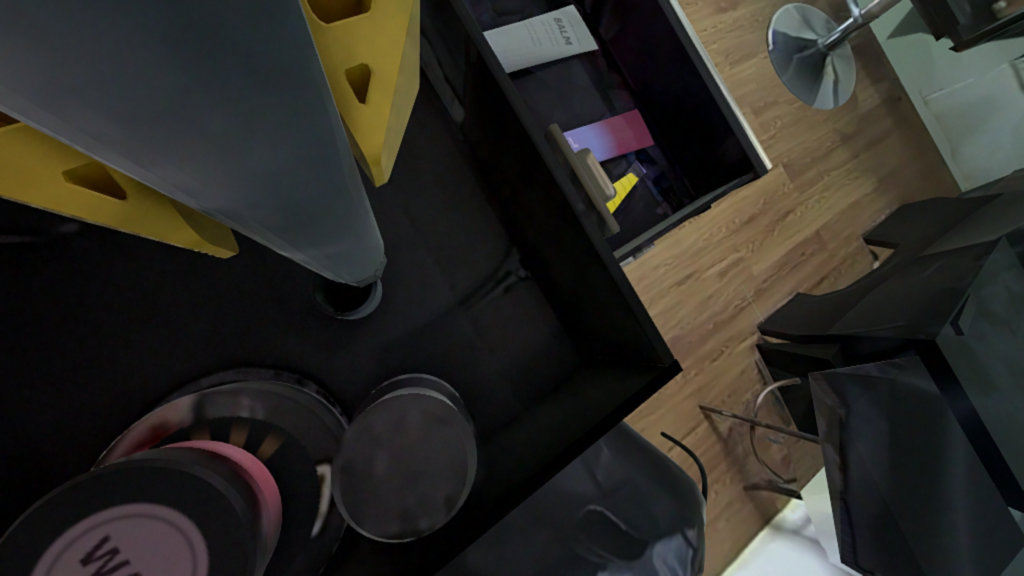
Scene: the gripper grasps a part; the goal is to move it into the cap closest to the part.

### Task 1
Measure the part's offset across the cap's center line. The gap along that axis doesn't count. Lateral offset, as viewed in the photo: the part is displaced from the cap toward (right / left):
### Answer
Right

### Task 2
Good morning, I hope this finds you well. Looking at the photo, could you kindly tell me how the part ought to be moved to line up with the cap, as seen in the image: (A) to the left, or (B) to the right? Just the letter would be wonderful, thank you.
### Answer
A

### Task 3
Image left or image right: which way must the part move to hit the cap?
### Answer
Image left

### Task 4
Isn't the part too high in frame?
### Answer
Yes
